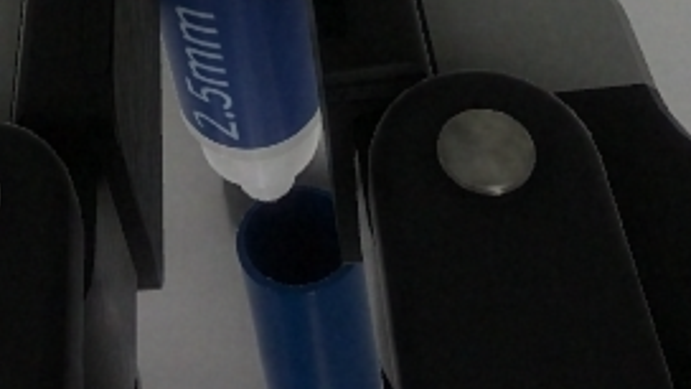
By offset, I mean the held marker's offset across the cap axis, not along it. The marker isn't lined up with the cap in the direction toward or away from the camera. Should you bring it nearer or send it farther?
Farther

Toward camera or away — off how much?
3.6 mm toward the camera.

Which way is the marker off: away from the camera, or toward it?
toward

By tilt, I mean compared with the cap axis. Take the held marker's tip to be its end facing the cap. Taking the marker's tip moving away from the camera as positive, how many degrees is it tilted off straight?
14°

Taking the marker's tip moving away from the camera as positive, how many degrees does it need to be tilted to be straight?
-14°

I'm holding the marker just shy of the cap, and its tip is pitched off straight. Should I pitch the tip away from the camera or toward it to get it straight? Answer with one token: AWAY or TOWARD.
TOWARD

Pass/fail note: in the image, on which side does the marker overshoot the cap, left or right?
Left

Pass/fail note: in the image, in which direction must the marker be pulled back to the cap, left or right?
Right

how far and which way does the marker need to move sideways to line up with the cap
2.4 mm right
